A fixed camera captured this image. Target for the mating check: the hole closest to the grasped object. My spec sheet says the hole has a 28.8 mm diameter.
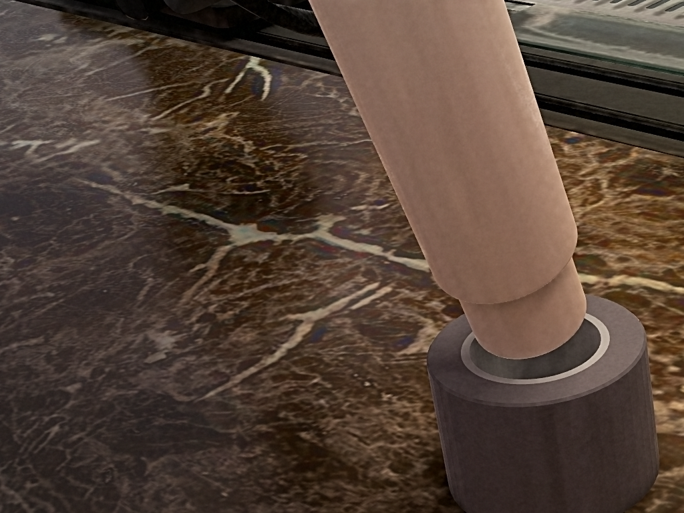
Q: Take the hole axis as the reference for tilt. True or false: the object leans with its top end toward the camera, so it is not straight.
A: True
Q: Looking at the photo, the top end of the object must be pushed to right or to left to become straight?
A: right
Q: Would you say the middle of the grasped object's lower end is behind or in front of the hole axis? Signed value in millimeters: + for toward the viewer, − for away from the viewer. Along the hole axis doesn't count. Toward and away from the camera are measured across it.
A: 0
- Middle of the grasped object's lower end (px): (530, 318)
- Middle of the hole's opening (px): (534, 344)
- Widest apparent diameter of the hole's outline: 132 px
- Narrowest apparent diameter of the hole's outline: 66 px
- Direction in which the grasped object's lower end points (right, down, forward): [0.34, 0.71, 0.61]
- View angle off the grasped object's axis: 47 degrees
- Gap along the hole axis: 6 mm
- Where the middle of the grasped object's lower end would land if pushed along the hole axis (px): (534, 343)
